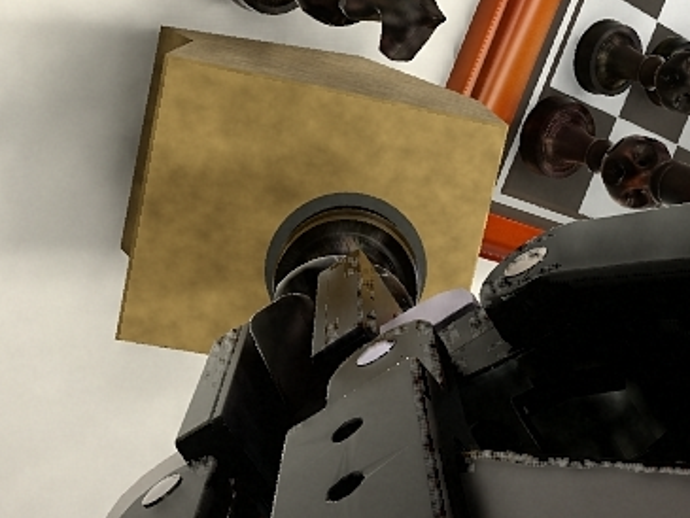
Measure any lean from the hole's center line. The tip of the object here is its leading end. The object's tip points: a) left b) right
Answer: b
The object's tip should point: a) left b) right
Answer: a
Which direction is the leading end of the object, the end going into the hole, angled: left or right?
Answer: right
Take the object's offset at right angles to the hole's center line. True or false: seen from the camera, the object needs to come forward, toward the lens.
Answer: False
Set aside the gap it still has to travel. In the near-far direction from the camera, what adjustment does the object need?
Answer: Move it farther from the camera.
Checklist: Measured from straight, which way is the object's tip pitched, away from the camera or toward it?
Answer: The tip is pitched 4.4° away from the camera.
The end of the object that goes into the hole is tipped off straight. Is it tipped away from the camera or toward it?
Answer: away
